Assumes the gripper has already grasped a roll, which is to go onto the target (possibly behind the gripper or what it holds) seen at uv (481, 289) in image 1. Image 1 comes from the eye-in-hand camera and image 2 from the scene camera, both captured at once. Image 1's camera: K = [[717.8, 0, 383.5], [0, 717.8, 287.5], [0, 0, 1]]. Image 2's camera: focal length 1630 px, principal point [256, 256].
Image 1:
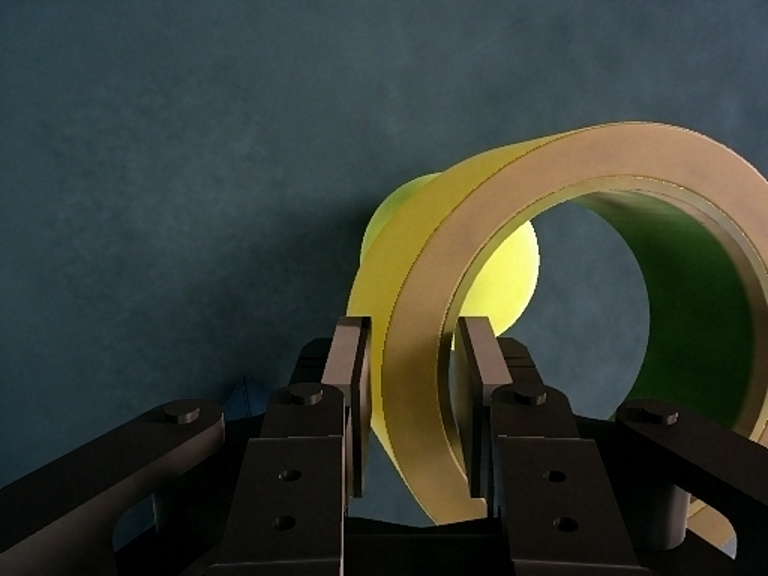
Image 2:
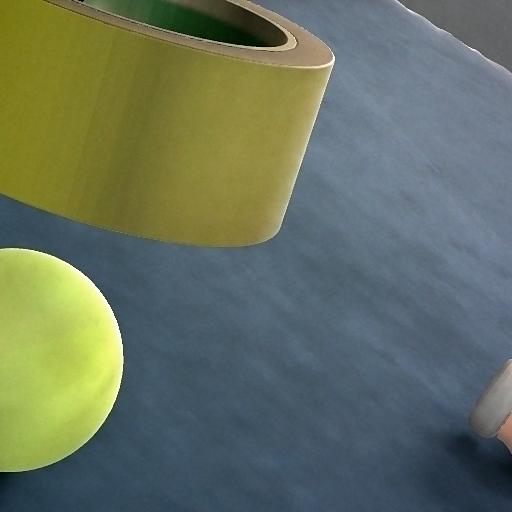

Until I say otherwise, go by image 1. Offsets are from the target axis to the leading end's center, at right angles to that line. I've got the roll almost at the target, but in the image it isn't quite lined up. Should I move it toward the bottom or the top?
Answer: bottom

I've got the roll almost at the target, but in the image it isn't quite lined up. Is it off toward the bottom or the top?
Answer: top

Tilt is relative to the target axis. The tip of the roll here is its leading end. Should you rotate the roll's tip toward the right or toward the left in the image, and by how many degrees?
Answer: Toward the left, 2.6°

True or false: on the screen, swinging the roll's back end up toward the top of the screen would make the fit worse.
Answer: True

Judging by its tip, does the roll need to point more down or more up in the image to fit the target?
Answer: up
